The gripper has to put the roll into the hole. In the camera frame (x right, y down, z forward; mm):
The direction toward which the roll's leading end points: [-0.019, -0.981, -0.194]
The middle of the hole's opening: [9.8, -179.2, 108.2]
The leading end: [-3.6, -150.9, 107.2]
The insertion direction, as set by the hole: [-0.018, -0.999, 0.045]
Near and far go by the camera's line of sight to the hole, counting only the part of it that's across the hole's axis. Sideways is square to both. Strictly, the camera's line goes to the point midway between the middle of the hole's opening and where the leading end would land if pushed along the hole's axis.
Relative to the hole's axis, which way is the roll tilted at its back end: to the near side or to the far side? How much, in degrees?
13.7° to the far side
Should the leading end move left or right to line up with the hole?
Right
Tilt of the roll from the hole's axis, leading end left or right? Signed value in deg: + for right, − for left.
+0.8
